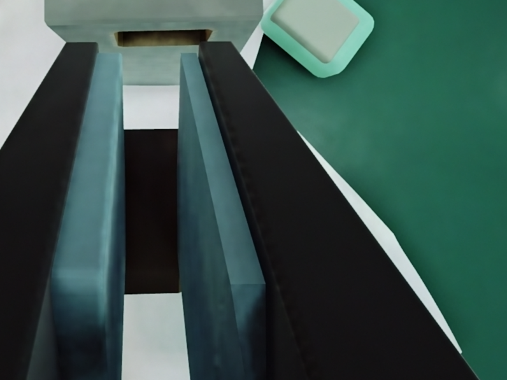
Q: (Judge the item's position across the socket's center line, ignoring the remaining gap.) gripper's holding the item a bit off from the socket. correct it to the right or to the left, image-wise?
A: to the right
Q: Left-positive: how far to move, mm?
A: -2 mm
